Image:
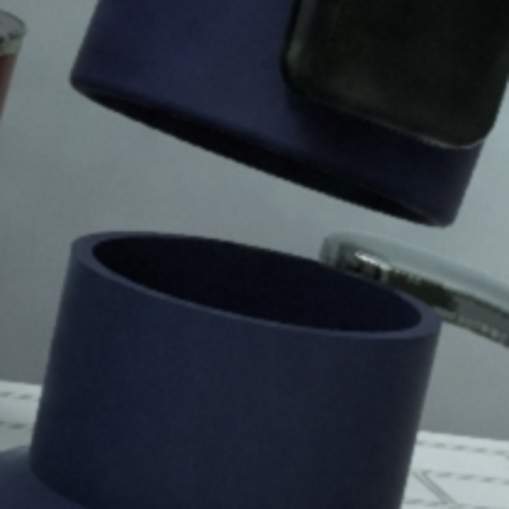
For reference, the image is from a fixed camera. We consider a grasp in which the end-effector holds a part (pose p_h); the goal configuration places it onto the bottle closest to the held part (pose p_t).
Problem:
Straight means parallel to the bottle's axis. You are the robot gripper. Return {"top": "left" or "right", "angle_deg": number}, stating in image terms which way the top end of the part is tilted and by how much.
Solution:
{"top": "right", "angle_deg": 9}
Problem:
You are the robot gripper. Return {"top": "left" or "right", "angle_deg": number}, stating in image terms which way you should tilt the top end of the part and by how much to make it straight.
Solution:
{"top": "left", "angle_deg": 9}
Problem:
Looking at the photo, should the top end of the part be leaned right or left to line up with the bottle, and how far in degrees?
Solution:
Left, 9°
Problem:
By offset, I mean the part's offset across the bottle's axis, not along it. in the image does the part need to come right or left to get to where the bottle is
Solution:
right
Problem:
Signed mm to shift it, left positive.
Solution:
-2 mm
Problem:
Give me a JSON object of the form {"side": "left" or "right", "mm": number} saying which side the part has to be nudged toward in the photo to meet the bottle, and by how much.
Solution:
{"side": "right", "mm": 2}
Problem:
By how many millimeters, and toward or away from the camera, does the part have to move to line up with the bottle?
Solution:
24 mm toward the camera.
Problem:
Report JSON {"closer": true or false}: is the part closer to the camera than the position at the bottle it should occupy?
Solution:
{"closer": false}
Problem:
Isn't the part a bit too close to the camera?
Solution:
No
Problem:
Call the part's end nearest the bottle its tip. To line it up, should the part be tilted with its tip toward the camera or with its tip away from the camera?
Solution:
Tilt it 13° with its tip away from the camera.
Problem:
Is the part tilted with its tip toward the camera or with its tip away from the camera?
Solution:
It's tilted 13° with its tip toward the camera.
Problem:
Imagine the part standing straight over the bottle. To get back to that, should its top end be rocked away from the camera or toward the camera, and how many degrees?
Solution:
Toward the camera, 13 degrees.
